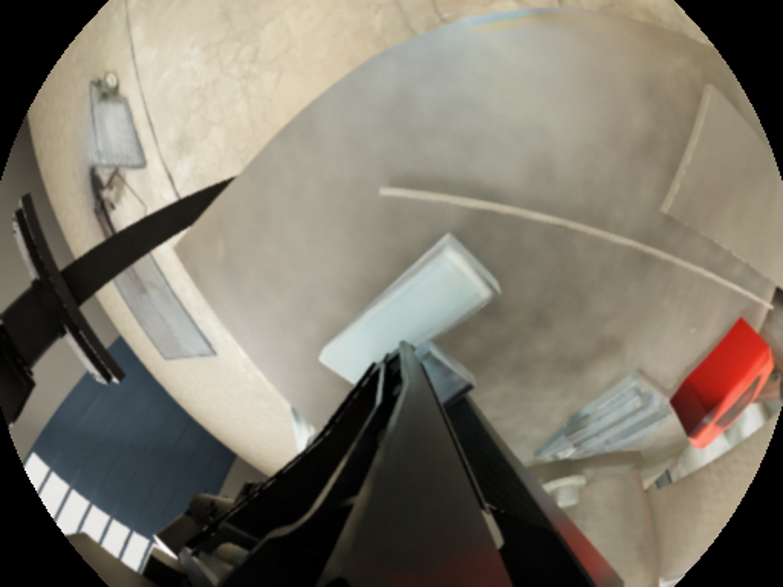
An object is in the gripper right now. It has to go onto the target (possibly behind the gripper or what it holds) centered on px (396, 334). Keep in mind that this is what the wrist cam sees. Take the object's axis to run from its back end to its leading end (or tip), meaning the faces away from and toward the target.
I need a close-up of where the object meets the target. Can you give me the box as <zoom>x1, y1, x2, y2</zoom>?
<zoom>300, 140, 650, 490</zoom>
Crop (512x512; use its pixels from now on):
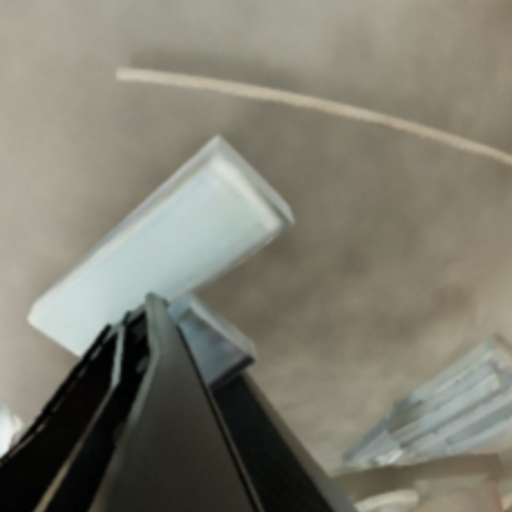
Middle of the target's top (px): [141, 283]
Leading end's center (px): [117, 398]
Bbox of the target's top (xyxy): [25, 147, 297, 364]
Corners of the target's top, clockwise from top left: [25, 320], [219, 147], [297, 227], [92, 364]
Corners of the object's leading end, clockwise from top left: [13, 433], [188, 289], [253, 341], [70, 465]
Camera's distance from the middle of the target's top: 7.9 cm
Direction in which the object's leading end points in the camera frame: [0.06, -0.38, 0.92]
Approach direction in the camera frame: [0.15, -0.55, 0.82]
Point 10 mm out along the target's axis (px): [133, 320]
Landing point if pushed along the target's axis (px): [124, 365]
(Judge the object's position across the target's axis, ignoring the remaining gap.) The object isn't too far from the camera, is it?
Yes, it is.
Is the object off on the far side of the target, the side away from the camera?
Yes
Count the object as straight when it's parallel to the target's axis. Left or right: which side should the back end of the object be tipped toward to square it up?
Left
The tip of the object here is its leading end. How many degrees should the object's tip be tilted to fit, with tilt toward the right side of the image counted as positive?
4°
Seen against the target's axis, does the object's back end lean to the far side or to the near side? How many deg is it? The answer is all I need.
12° to the near side
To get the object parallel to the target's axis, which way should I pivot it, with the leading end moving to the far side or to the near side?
Near side
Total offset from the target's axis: 27.3 mm
